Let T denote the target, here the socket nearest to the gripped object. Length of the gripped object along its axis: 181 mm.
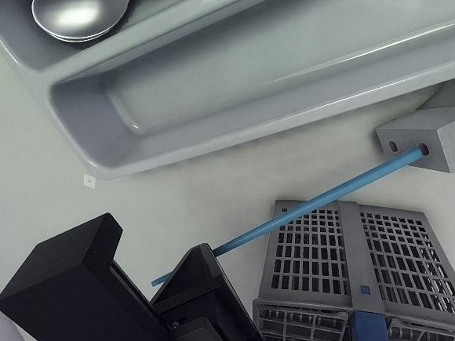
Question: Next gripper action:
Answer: Shift the gripped object 1.9 mm away from the viewer. Then slide it straight in.

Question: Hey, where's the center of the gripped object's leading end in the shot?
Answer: [418, 152]

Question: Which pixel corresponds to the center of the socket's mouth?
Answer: [423, 149]

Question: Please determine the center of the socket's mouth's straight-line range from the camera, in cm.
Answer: 21.4 cm

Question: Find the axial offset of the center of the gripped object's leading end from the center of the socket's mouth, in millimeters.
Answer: 4.6 mm

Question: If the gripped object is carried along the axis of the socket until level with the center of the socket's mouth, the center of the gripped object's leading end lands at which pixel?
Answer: [425, 148]
